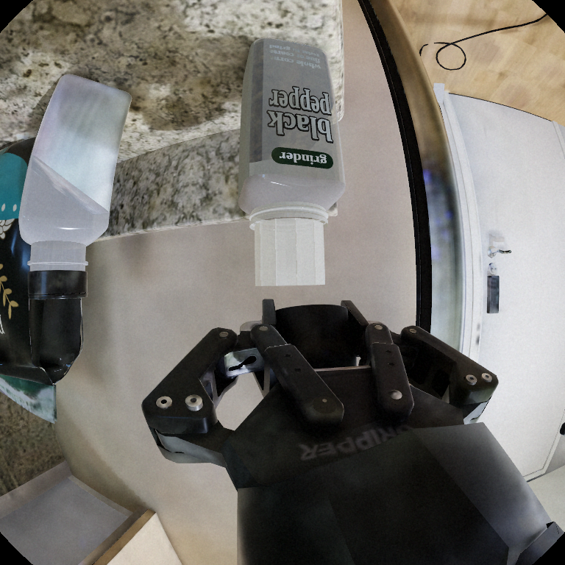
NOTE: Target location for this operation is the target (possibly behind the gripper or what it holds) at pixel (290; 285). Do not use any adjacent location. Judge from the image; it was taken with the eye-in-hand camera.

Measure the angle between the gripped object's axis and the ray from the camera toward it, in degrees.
81 deg

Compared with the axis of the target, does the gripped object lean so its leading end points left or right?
Left

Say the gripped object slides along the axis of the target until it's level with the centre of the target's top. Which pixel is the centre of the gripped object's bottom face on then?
[308, 284]

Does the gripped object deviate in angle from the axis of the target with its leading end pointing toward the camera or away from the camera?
Away

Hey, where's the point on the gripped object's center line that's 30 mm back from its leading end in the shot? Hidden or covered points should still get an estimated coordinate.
[311, 360]

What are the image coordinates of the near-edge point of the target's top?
[289, 285]

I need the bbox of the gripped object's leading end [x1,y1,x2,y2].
[271, 303, 347, 317]

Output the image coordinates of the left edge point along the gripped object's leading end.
[271, 313]

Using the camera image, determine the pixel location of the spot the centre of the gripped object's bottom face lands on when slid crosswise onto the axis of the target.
[291, 312]

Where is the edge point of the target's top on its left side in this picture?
[256, 285]
